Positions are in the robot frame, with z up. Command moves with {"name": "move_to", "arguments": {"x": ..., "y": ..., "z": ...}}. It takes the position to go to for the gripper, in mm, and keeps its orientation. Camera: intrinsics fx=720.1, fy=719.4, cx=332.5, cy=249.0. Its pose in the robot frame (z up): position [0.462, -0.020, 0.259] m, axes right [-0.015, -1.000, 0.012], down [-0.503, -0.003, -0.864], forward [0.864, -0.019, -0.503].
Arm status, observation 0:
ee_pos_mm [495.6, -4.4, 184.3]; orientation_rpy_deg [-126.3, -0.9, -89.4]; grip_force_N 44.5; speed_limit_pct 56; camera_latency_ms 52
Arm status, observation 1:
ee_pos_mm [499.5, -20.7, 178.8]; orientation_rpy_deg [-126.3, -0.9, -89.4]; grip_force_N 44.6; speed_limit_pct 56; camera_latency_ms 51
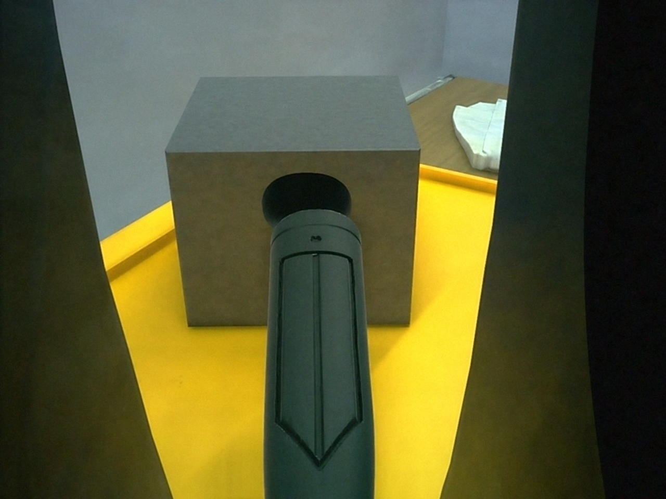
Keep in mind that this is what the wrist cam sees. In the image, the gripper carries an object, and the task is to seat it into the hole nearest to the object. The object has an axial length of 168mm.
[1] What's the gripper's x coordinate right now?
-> 499.5 mm
